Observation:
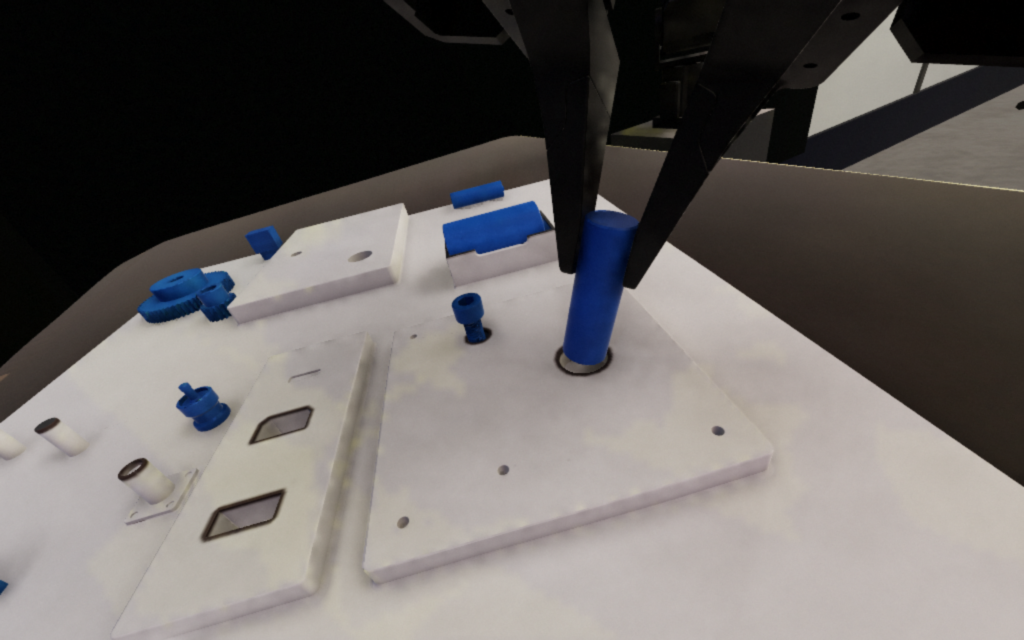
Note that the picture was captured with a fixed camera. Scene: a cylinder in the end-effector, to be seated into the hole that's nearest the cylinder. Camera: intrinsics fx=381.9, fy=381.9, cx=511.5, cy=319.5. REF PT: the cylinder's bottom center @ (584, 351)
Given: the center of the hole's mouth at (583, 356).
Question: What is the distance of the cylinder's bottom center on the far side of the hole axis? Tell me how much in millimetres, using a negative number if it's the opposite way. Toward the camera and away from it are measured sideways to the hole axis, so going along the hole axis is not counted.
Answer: -4.6
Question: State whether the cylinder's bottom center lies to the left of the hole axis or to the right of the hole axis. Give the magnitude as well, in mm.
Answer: 0.5 mm right
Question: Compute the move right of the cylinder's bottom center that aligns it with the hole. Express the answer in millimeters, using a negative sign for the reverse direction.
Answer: -0.5
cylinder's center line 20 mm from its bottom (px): (593, 304)
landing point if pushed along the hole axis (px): (585, 364)
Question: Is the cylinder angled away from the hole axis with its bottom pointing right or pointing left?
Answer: left
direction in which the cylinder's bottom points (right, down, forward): [-0.06, 0.82, 0.57]
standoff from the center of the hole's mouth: 6.1 mm
